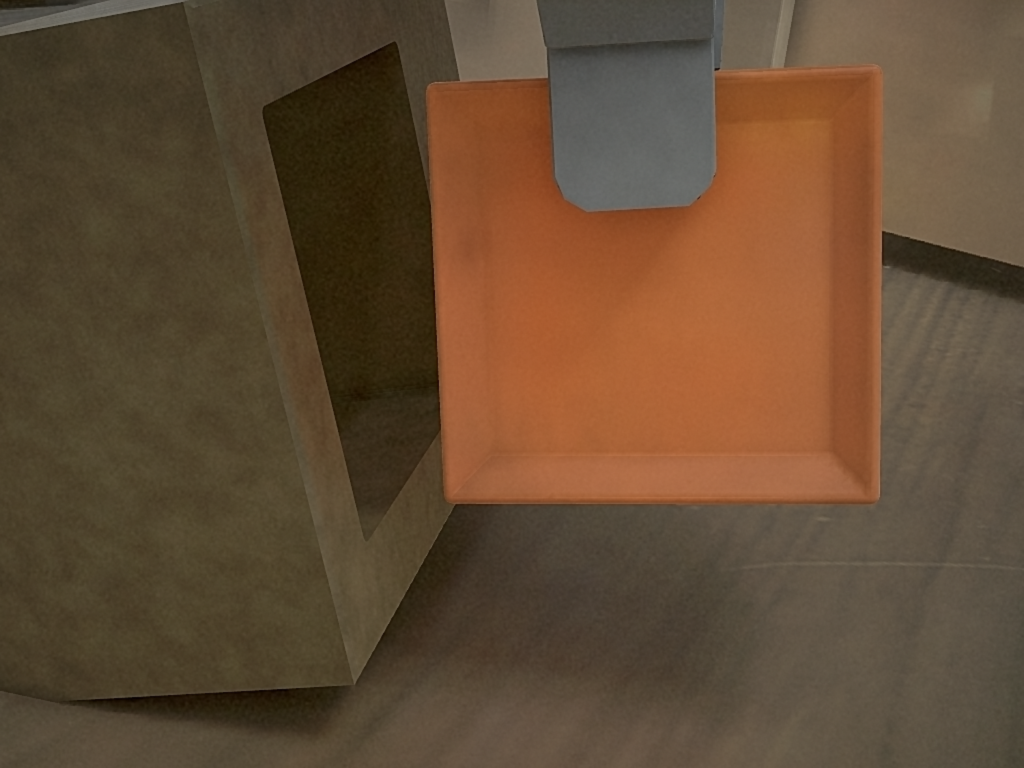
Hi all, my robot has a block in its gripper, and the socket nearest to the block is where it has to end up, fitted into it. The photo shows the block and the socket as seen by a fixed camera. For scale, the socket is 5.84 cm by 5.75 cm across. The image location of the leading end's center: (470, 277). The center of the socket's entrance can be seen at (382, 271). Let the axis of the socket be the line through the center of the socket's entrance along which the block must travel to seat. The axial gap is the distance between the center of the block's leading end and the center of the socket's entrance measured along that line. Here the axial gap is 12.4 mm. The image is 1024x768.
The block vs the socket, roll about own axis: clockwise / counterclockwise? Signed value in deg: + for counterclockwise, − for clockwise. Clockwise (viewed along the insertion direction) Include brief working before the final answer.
Across its leading end, its midline runs from (463, 87) to (478, 458)
Matched to the socket, that would run from (456, 90) to (483, 448)
So it's rolled about 10° clockwise
Final answer: -10
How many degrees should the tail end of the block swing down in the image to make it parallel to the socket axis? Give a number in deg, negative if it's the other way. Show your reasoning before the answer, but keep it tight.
Leading end at (470, 277)
50 mm back along its center line: (832, 269)
If it were straight, that would be at (830, 231)
The difference has a component of 38.8 px down in the image
At about 7.46 px/mm, that's 38.8 / 7.46 = 5.2 mm
Its tail end leans asin(5.2 / 50) = 6° that way, so its leading end points up in the image
Final answer: -6
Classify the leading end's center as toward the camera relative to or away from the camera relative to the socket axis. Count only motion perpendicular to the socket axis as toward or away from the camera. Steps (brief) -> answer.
Leading end at (470, 277), socket at (382, 271)
Gap along the axis ≈ 12.4 mm
Pushed straight in, it lands at (388, 287)
Its miss has a component of 3.6 px away from the camera
Scale that way ≈ 2.29 px/mm
Offset = 3.6 / 2.29 = 1.6 mm
Final answer: Away
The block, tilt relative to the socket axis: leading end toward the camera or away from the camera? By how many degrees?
Toward, 5 degrees
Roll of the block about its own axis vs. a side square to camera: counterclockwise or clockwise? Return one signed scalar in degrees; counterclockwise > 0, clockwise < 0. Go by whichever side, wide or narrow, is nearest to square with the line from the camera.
6
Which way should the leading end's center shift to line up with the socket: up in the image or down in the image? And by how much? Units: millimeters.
Up, 2.4 mm
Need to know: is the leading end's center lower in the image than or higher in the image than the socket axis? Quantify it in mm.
Lower, 2.4 mm
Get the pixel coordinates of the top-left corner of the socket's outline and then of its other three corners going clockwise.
(260, 107), (396, 40), (468, 387), (365, 545)
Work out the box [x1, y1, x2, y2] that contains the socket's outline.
[260, 40, 468, 545]
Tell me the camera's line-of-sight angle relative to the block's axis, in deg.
80 degrees
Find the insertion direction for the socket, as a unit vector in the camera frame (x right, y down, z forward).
[-0.96, 0.10, 0.25]
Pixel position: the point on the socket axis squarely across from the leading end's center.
(465, 260)
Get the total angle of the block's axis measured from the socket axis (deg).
8 degrees
